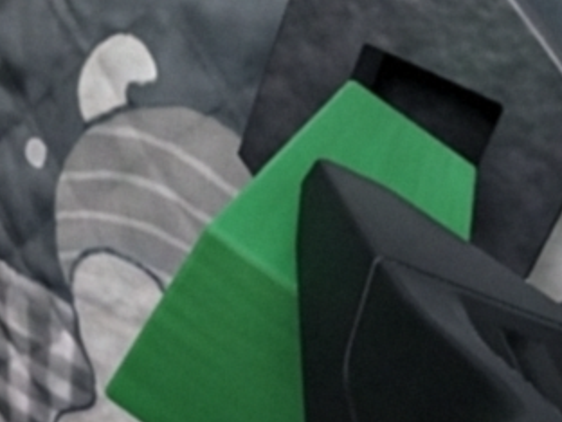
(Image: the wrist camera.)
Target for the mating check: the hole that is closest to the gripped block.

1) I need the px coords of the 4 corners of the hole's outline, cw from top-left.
(364, 41), (504, 105), (444, 239), (314, 173)
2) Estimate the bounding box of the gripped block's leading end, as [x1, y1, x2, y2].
[273, 77, 478, 275]
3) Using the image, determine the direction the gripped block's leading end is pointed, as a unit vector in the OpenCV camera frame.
[0.20, -0.27, 0.94]
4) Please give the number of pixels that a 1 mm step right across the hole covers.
5.0
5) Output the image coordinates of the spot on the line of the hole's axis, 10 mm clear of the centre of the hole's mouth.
(389, 152)
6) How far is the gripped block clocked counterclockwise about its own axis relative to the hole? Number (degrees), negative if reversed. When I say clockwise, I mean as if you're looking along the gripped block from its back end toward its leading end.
-14
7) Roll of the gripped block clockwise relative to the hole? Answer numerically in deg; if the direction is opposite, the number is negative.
14
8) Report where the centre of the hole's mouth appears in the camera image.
(404, 141)
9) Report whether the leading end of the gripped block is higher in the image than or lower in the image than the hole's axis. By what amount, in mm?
6.1 mm lower
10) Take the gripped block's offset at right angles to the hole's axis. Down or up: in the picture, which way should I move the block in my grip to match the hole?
up
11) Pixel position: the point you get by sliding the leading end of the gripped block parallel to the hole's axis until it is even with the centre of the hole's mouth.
(386, 170)
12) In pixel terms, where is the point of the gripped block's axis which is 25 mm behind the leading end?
(345, 234)
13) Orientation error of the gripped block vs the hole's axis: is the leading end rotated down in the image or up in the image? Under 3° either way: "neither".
Up
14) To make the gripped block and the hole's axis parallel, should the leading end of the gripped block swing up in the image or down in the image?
Down
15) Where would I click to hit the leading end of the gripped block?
(372, 180)
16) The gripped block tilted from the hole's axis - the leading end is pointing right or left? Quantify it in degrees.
10° left
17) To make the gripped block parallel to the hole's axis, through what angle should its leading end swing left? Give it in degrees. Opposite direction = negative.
-10
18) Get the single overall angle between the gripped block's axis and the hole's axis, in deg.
11
